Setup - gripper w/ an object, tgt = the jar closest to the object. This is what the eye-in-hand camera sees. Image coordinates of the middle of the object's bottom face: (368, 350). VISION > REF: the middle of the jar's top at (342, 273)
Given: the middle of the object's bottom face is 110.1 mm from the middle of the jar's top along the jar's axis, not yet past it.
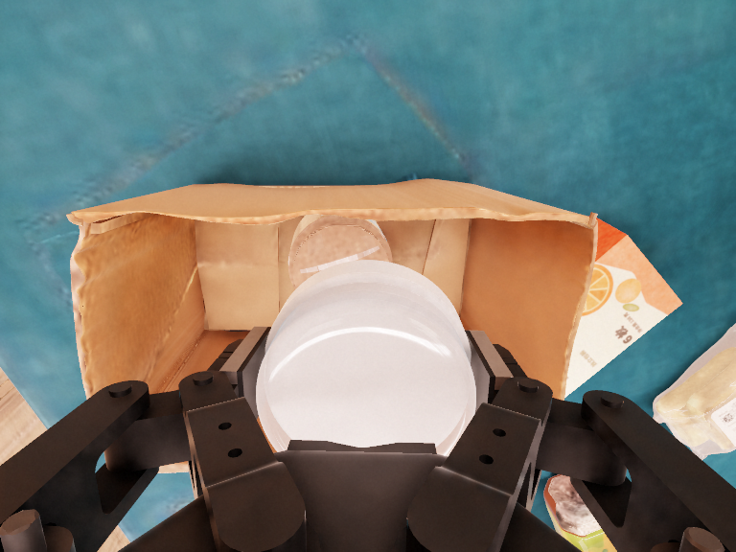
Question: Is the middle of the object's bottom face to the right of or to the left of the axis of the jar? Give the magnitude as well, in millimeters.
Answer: 5.8 mm right
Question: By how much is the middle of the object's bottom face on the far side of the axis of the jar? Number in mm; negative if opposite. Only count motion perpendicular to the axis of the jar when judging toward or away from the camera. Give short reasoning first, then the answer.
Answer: Leading end at (368, 350), jar at (342, 273)
Gap along the axis ≈ 110.1 mm
Pushed straight on, it lands at (349, 259)
Its miss has a component of 13.2 px to the near side
Scale that way ≈ 1.51 px/mm
Offset = 13.2 / 1.51 = 8.7 mm
So: -8.7
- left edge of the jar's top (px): (293, 282)
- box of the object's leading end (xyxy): [273, 259, 464, 429]
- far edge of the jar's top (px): (350, 317)
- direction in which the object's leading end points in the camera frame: [0.03, -0.33, 0.94]
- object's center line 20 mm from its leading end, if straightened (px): (375, 382)
